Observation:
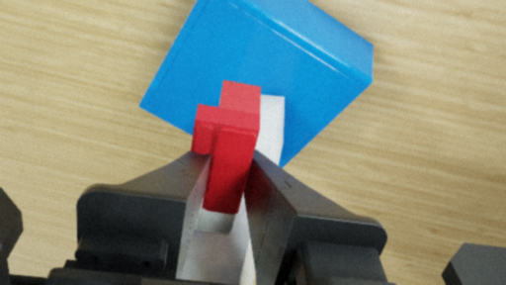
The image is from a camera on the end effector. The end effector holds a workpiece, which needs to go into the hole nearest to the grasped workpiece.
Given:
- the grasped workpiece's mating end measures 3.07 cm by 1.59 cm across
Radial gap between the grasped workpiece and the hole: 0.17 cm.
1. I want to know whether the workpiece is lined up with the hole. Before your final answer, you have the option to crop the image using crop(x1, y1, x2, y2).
crop(90, 35, 340, 285)
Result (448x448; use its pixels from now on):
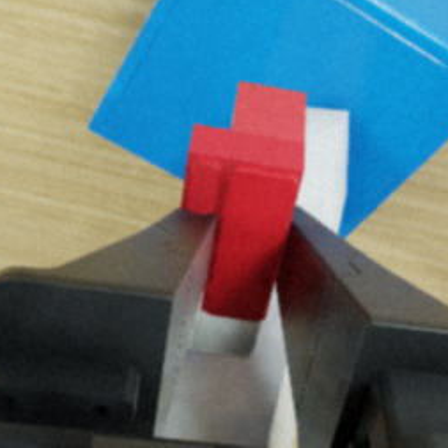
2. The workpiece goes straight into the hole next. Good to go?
No. Swing the workpiece's back end 12° left, pivoting on its leading end. Turn it 9° clockwise, as seen from its back end. Move the workpiece 2.5 mm left. Then slide it straight in.
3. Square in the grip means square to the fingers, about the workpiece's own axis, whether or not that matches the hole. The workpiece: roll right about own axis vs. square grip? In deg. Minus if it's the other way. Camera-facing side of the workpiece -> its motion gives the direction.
-2
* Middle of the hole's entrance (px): [230, 301]
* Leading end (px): [237, 275]
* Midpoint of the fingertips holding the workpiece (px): [254, 212]
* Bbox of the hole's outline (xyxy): [176, 252, 278, 358]
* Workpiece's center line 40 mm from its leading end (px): [263, 153]
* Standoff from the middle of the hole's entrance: 10.5 mm
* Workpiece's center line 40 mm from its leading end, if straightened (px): [226, 150]
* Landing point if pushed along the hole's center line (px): [239, 303]
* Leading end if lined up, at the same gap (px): [227, 274]
